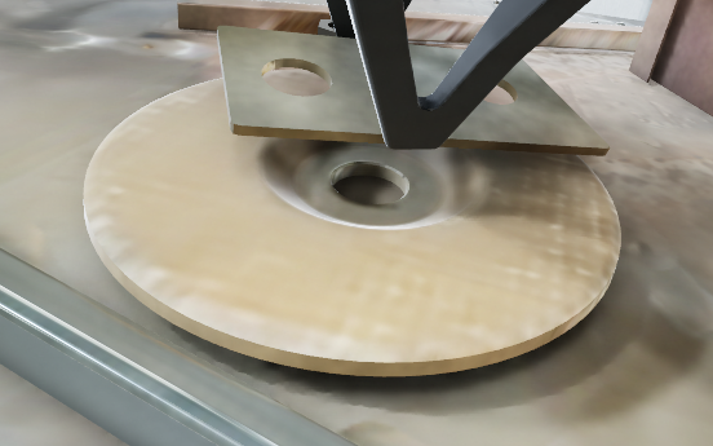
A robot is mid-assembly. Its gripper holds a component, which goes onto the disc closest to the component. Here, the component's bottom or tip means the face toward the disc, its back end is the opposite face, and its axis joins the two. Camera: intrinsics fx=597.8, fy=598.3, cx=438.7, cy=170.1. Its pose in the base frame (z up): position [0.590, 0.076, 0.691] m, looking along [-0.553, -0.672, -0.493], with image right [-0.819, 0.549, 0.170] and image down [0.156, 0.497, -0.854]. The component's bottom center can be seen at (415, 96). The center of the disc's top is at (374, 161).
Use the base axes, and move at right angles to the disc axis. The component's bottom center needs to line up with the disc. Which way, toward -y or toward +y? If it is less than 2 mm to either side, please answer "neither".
+y

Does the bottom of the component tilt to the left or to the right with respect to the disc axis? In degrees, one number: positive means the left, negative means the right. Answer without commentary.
6

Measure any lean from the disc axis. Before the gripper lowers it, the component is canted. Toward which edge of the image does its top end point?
Right

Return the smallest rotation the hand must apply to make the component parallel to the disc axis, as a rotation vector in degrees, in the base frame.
[10, 0, 0]

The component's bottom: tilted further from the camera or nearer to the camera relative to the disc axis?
further

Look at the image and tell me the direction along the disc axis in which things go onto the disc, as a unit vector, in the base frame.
[0.00, 0.00, -1.00]

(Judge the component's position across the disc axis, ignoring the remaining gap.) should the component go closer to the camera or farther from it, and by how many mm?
closer to the camera, 15.2 mm

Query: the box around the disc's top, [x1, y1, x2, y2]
[89, 66, 619, 353]

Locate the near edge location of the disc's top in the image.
(336, 350)

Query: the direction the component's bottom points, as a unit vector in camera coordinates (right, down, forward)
[-0.26, 0.76, 0.60]

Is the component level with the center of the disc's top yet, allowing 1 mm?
no

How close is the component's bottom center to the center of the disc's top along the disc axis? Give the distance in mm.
15.6 mm

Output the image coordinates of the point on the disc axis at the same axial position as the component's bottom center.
(380, 112)

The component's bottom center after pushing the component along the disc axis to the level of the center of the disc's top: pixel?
(407, 142)
